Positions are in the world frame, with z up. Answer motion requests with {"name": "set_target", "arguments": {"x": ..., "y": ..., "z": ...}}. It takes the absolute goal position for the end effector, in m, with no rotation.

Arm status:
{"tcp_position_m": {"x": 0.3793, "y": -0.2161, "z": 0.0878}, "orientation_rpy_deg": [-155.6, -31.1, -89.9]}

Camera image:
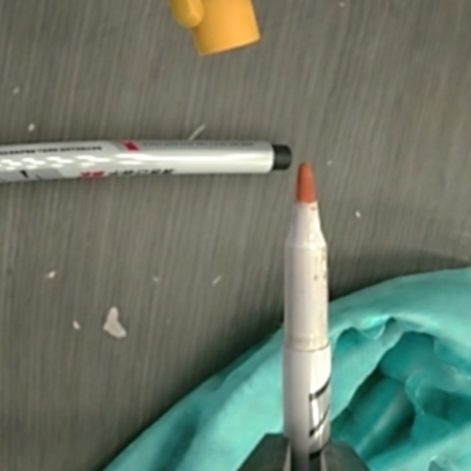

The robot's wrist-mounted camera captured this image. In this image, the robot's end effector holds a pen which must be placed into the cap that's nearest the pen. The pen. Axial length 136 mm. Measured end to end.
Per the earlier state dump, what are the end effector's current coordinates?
{"x": 0.3793, "y": -0.2161, "z": 0.0878}
